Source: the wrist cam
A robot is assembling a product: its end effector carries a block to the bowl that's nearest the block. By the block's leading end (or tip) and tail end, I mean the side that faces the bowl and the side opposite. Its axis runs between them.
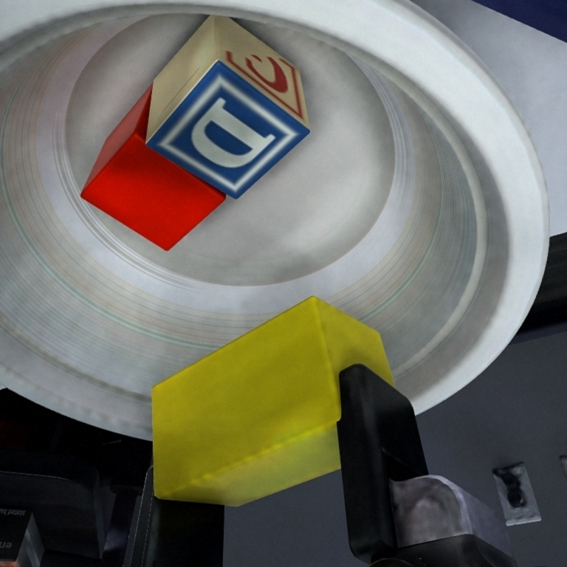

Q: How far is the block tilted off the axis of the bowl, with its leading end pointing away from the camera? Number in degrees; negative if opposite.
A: -8
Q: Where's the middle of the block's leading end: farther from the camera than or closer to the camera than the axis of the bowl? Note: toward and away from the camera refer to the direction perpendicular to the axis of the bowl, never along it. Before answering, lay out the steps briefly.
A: Leading end at [262, 359], bowl at [211, 303]
Gap along the axis ≈ 5.9 mm
Pushed straight in, it lands at [263, 340]
Its miss has a component of 32.3 px farther from the camera
Scale that way ≈ 2.46 px/mm
Offset = 32.3 / 2.46 = 13.1 mm
Answer: farther
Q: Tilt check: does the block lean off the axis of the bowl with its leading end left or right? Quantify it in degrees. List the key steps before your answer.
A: Leading end at [262, 359]
20 mm back along its center line: [274, 434]
If it were straight, that would be at [258, 429]
The difference has a component of 16.7 px right
At about 4.22 px/mm, that's 16.7 / 4.22 = 4.0 mm
Its tail end leans asin(4.0 / 20) = 12° that way, so its leading end points left
Answer: 12 degrees left
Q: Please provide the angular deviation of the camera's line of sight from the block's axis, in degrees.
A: 64
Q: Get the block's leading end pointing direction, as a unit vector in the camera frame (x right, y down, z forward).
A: [-0.16, -0.82, 0.55]
